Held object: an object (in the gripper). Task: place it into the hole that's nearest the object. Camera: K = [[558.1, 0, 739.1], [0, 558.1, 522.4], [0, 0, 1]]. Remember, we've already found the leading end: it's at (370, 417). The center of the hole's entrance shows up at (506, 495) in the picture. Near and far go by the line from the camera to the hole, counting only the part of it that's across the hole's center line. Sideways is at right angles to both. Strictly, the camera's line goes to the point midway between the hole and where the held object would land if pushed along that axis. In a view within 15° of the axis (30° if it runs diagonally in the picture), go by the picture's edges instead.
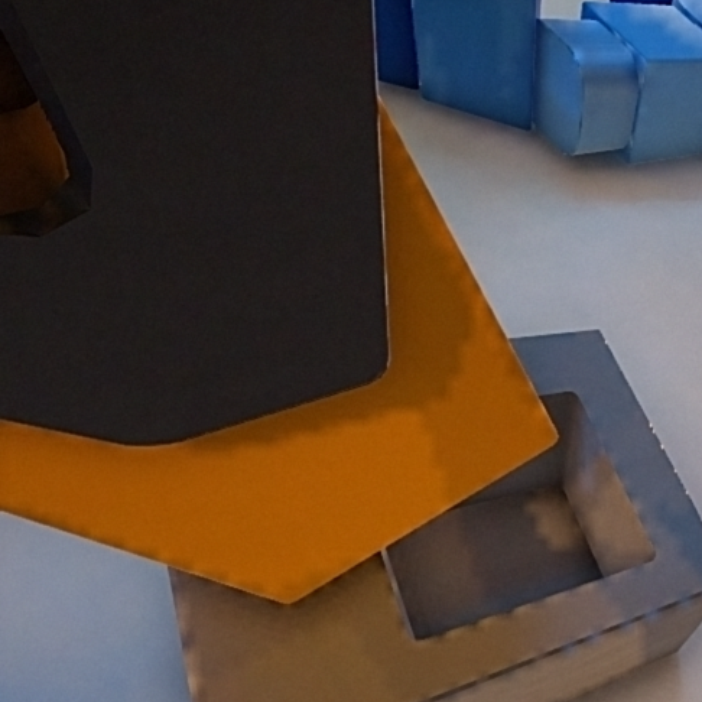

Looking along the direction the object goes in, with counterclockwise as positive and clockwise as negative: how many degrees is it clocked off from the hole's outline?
10°
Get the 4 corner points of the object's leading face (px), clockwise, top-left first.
(179, 394), (434, 269), (563, 441), (286, 609)
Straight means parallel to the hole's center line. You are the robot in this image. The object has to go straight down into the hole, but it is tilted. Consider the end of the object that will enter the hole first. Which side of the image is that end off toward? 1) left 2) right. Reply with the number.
2
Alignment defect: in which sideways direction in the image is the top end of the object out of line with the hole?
Left
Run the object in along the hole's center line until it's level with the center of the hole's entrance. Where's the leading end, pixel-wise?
(388, 479)
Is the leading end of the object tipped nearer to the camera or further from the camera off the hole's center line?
Further
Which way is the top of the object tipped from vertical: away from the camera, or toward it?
toward
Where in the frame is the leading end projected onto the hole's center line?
(507, 440)
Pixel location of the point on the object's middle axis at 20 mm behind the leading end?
(218, 276)
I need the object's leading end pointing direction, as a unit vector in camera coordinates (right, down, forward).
[-0.03, 0.37, 0.93]
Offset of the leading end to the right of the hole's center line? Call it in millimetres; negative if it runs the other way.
-13.6
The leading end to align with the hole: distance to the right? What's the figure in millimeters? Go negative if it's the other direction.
13.6
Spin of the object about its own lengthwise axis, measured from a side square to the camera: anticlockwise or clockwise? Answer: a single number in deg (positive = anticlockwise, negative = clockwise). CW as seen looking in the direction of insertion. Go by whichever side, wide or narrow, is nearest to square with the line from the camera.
-11
